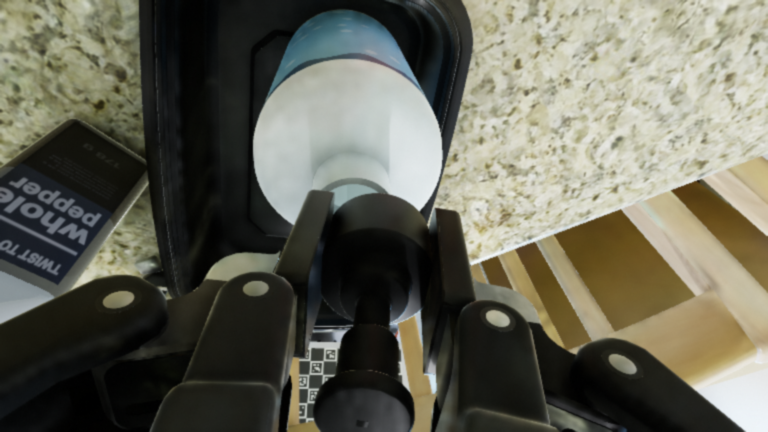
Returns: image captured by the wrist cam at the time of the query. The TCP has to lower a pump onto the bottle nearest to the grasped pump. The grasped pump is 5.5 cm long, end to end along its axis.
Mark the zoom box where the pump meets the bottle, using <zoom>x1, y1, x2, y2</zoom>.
<zoom>180, 62, 550, 432</zoom>
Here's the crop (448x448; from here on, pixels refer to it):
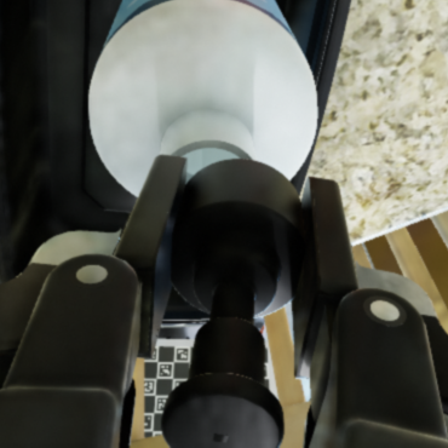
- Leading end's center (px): (240, 213)
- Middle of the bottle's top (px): (209, 185)
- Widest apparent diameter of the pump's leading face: 124 px
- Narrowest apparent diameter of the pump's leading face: 106 px
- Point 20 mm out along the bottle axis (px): (212, 241)
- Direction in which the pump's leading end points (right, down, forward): [0.03, -0.46, 0.89]
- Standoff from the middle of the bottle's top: 8.8 mm
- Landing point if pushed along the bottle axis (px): (237, 191)
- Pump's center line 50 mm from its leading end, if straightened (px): (267, 426)
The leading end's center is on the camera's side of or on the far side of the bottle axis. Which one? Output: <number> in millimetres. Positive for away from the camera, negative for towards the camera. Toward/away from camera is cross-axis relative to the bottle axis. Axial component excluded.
2.4
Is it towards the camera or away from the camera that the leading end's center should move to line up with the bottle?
Towards
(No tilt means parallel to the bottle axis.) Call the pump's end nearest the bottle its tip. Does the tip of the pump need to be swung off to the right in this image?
No.
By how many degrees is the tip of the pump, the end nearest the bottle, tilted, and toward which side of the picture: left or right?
7° to the right
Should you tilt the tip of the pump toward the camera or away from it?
toward
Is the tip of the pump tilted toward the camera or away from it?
away
